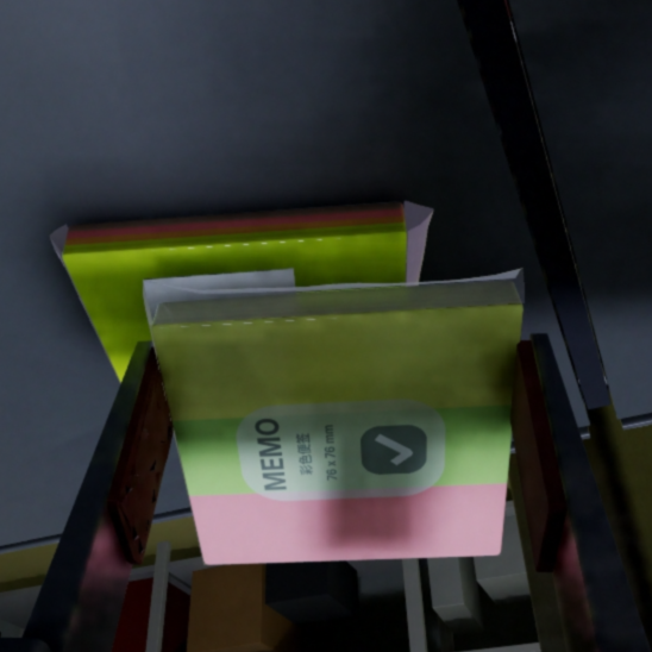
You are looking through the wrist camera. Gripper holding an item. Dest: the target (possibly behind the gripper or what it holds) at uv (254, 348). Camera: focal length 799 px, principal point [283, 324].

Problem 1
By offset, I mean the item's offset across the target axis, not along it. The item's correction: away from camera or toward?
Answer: Toward the camera.

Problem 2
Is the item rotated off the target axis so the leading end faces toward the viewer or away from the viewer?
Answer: away

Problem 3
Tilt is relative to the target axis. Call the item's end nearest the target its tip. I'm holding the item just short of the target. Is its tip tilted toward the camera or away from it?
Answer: Away from the camera.

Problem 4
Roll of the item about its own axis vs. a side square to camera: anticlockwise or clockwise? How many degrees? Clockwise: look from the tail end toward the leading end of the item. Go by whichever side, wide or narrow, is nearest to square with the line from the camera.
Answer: 2° anticlockwise

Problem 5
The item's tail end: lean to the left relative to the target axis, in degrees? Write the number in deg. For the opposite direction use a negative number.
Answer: 1

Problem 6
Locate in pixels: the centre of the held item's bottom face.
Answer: [338, 423]

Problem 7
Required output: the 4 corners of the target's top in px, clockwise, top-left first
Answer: [55, 255], [413, 230], [407, 419], [140, 432]

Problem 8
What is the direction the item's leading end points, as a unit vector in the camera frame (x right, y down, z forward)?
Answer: [0.03, -0.57, 0.82]

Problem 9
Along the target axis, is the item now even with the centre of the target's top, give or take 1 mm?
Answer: no

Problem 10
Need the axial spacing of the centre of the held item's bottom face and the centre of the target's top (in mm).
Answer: 21.1

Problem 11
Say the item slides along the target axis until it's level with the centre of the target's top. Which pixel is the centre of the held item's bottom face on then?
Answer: [335, 353]
